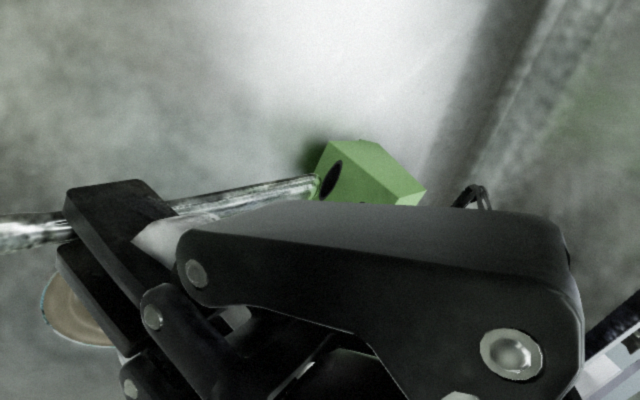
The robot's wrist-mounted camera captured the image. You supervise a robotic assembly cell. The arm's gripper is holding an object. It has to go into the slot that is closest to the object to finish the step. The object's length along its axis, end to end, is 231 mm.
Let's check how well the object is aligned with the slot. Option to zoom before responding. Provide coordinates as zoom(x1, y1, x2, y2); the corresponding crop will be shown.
zoom(180, 40, 410, 270)
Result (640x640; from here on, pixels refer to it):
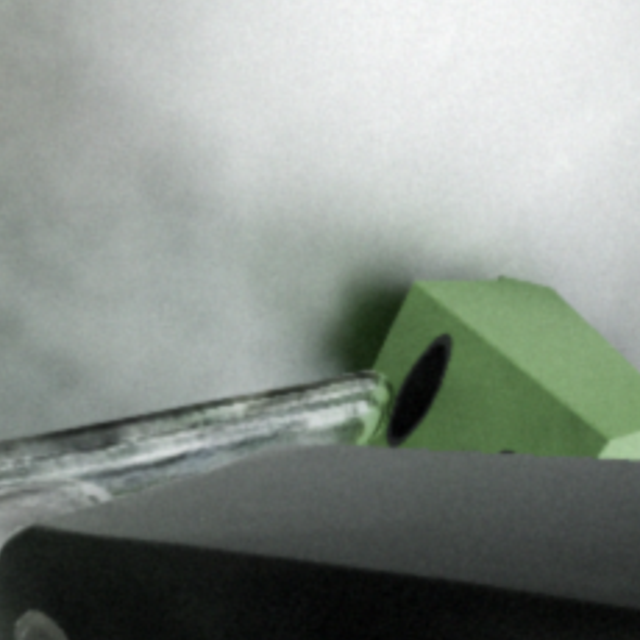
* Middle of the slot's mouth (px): [418, 392]
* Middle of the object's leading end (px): [384, 419]
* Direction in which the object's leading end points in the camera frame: [0.63, -0.12, 0.77]
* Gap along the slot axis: 16 mm
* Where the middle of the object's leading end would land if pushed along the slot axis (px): [437, 409]
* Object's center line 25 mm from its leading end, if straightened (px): [287, 436]
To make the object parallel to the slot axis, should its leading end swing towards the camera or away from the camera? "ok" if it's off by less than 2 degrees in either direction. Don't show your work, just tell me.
ok
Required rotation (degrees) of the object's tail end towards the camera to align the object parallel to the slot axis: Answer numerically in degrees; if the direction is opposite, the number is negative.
-0.7
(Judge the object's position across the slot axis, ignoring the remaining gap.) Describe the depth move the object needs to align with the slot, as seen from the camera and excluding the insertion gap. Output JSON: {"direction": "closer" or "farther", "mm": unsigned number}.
{"direction": "farther", "mm": 4}
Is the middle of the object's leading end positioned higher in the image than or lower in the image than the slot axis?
Lower
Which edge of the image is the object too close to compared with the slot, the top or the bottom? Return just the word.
bottom
